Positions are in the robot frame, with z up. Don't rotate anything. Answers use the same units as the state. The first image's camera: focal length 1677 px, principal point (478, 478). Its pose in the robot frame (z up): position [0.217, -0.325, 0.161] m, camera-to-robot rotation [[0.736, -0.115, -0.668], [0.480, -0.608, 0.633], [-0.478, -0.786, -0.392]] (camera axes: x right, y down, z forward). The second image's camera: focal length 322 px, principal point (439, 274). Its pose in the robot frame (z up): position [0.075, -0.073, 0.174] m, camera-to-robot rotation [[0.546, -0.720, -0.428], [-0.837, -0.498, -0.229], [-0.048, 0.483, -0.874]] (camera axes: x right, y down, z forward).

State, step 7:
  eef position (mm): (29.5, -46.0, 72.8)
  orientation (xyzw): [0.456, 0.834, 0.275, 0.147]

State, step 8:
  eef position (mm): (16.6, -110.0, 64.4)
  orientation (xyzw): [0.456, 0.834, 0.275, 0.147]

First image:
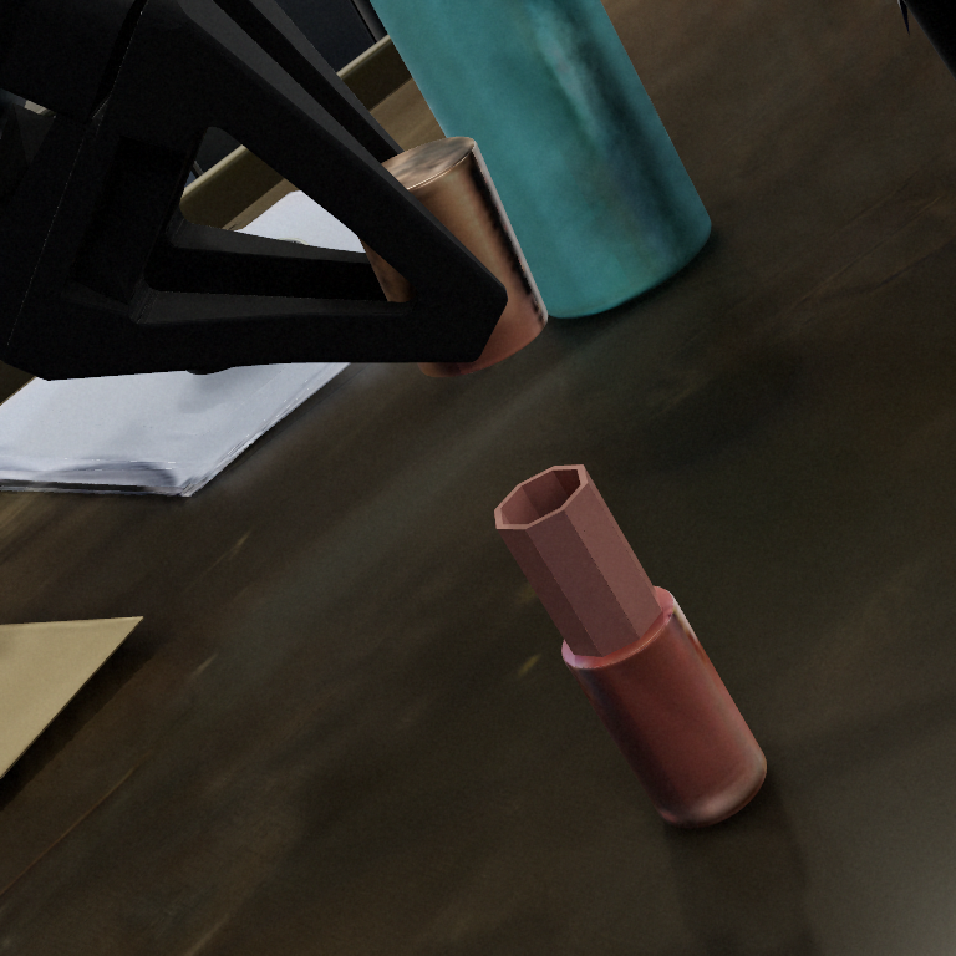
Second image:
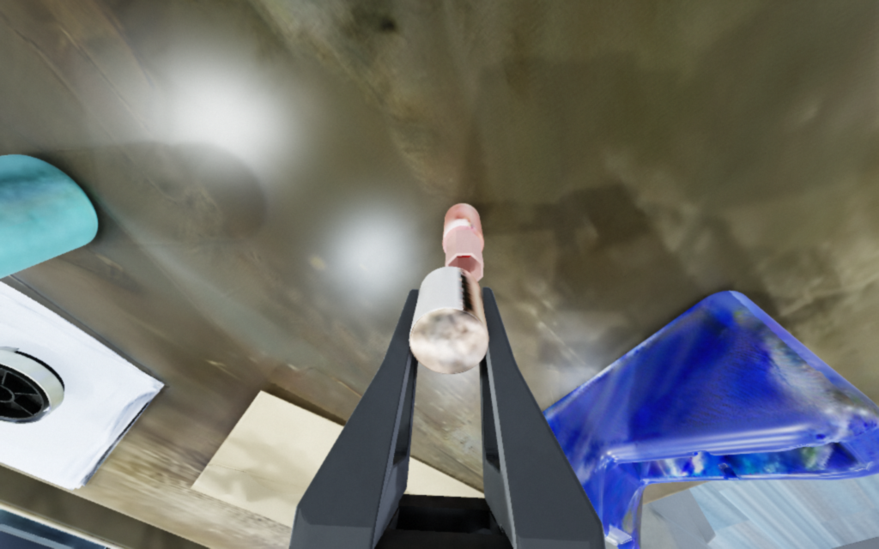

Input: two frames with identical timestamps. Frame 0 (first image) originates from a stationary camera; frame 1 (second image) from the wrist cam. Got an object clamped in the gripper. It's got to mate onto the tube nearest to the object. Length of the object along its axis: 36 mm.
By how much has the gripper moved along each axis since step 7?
(-12.9, -64.0, -8.4)
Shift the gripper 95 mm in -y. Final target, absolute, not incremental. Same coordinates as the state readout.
(16.6, -205.0, 64.4)
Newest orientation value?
[0.456, 0.834, 0.275, 0.147]
